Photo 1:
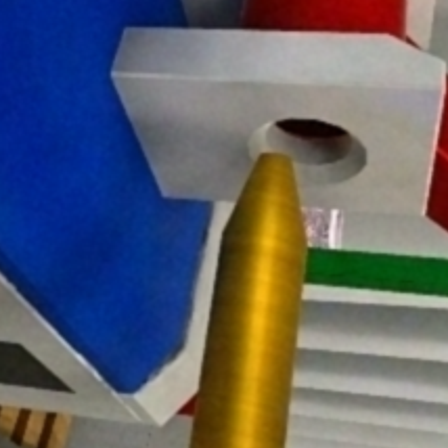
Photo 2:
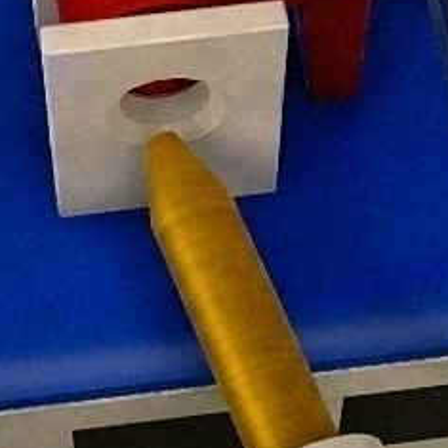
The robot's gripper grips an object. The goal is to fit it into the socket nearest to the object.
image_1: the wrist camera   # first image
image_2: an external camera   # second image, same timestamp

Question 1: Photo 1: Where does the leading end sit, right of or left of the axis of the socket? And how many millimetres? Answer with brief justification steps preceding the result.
Leading end at (275, 158), socket at (308, 152)
Gap along the axis ≈ 1.4 mm
Pushed straight in, it lands at (277, 145)
Its miss has a component of 31.2 px left
Scale that way ≈ 10.31 px/mm
Offset = 31.2 / 10.31 = 3.0 mm
Answer: left, 3.0 mm

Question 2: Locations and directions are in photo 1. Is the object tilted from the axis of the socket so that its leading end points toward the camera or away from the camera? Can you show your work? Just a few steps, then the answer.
If it were straight, the object would be seen about 58° from end-on
It's seen about 70° from end-on
Its tail end leans 70 - 58 = 12° away from the camera, so its leading end points toward the camera
Answer: toward

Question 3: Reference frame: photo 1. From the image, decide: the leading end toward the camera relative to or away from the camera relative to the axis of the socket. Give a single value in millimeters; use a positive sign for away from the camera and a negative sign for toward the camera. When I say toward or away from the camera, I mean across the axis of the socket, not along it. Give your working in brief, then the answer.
Photo 1: leading end at (275, 158), socket at (308, 152)
Photo 2: leading end at (161, 141), socket at (167, 111)
Let g be the gap along the axis, d the offset away from photo 1's camera, and s the offset to the right in photo 1
s ≈ -3.0 mm
In photo 1 it looks 1.0 mm out along the axis: 0.84 g + 0.55 d + 0.01 s = 1.0
In photo 2 it looks -1.0 mm across the axis (right is positive): 0.97 d + 0.24 s = -1.0
Solving: g = 1.4 mm, d = -0.3 mm
Answer: -0.3
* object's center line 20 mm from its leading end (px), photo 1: (246, 373)
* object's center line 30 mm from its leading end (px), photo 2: (281, 417)
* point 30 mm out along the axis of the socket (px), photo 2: (212, 405)
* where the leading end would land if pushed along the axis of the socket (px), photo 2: (159, 128)

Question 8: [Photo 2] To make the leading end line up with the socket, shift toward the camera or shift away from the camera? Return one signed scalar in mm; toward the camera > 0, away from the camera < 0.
2.9

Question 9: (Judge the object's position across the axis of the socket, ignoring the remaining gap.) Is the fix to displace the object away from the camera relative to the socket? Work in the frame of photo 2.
No

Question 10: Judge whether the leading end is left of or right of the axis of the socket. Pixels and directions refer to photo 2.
left

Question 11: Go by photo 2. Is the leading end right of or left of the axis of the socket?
left
